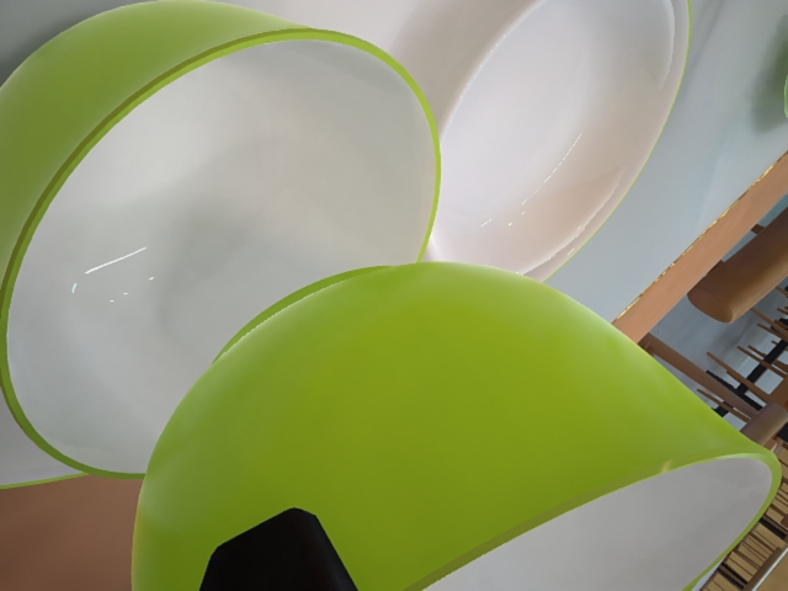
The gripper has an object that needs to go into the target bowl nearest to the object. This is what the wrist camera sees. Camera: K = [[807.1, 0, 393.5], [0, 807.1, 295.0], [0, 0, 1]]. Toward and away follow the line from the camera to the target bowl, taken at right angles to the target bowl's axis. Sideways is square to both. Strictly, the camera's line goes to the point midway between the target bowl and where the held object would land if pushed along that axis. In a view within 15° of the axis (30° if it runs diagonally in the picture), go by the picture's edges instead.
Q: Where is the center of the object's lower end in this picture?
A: (335, 370)

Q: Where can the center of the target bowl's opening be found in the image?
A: (258, 280)

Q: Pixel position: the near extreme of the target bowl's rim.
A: (105, 135)

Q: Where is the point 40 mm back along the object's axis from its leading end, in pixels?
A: (421, 531)

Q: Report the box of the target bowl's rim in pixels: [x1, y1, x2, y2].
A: [8, 41, 435, 472]

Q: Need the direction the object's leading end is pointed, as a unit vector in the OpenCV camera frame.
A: [-0.44, -0.69, 0.57]

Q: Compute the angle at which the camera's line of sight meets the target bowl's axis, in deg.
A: 51 degrees

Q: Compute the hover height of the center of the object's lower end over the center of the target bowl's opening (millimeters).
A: 27 mm

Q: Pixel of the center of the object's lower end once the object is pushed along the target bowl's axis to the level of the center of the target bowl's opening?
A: (261, 301)

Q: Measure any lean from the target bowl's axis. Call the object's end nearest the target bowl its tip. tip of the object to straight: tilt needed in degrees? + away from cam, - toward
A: -3°

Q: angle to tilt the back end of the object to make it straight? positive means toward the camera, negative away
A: -3°

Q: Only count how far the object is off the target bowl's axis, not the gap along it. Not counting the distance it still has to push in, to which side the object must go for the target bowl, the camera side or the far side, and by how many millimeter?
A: To the camera side, 6 mm.
